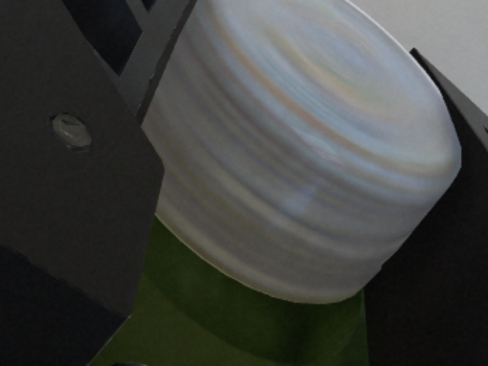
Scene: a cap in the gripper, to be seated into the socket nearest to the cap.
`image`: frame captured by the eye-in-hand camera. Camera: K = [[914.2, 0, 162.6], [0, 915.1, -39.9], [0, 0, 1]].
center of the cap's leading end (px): (239,166)
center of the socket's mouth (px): (226,196)
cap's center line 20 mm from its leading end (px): (332,55)
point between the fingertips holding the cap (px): (294,30)
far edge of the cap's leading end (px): (291,116)
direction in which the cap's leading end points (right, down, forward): [-0.52, 0.75, 0.40]
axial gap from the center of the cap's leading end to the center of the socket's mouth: 3.3 mm
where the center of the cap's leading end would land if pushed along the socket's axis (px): (224,182)

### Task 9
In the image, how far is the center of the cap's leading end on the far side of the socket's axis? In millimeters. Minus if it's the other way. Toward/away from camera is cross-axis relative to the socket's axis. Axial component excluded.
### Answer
1.9

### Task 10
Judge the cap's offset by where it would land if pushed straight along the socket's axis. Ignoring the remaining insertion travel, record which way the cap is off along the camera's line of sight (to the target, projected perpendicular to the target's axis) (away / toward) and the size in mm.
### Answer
Away, 1.9 mm

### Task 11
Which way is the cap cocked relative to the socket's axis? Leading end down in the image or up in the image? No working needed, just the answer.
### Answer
down
